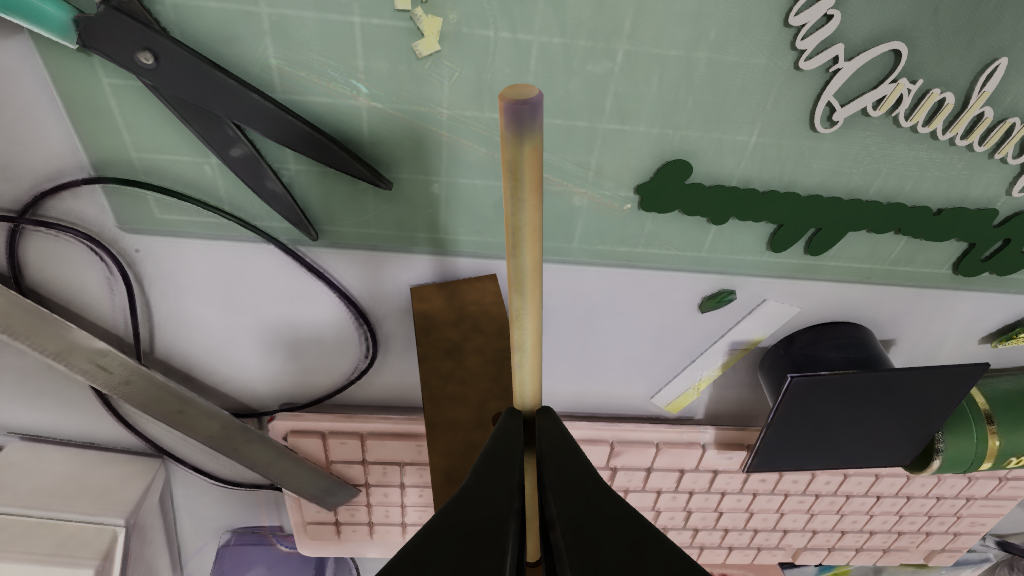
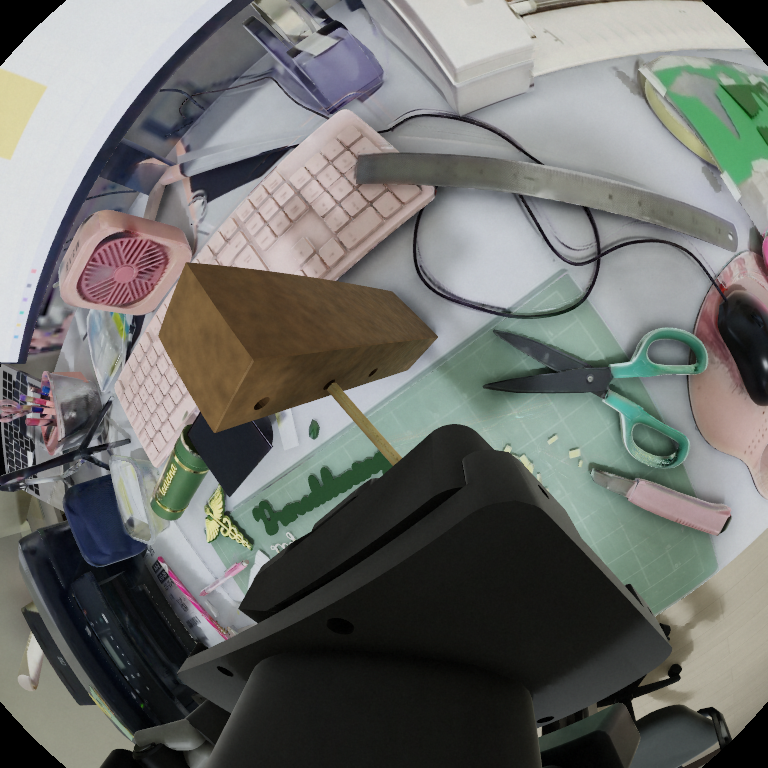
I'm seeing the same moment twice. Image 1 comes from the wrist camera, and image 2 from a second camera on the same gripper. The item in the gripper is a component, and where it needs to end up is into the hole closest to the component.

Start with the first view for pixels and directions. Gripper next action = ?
It's lined up and straight, so push it straight in.
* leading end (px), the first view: (531, 552)
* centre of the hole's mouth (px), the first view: (532, 554)
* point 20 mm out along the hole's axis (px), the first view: (530, 521)
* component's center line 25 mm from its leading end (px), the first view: (530, 507)
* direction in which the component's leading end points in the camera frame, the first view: [0.03, 0.74, 0.68]
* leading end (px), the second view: (330, 385)
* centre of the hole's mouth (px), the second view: (329, 384)
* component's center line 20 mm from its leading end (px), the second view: (359, 418)
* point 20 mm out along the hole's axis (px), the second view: (357, 417)
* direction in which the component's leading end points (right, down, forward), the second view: [-0.66, -0.73, 0.18]
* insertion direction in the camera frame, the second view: [-0.66, -0.72, 0.20]
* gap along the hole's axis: 0.9 mm
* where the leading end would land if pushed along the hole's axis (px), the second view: (329, 384)
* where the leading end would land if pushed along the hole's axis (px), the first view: (531, 554)

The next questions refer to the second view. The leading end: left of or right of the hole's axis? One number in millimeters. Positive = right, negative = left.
0.3
